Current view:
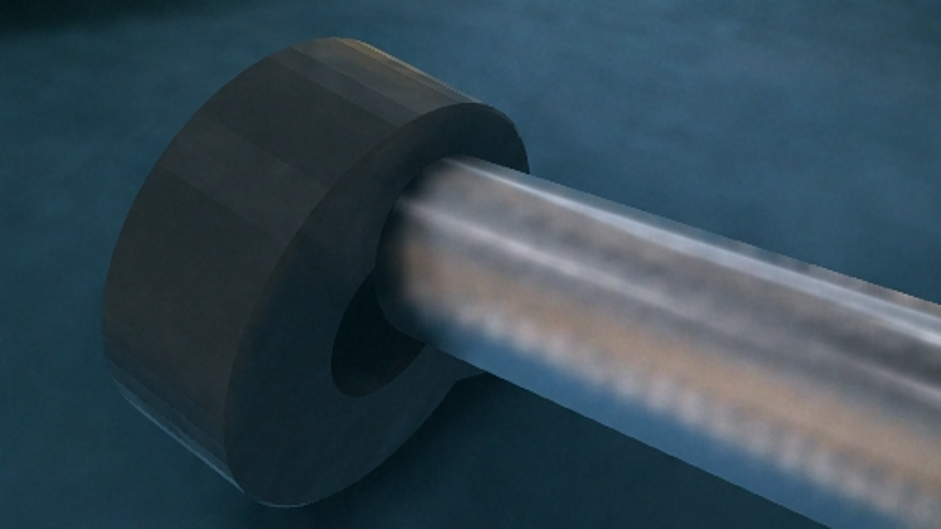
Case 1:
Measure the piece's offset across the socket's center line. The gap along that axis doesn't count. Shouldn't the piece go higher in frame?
No
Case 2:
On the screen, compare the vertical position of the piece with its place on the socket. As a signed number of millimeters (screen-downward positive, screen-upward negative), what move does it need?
+12.4 mm
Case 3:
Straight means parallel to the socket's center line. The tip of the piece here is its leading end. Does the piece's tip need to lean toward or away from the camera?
It needs to lean toward the camera.
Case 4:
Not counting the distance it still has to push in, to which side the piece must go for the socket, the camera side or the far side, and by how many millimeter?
To the far side, 10.9 mm.
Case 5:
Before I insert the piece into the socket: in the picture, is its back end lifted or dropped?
Lifted
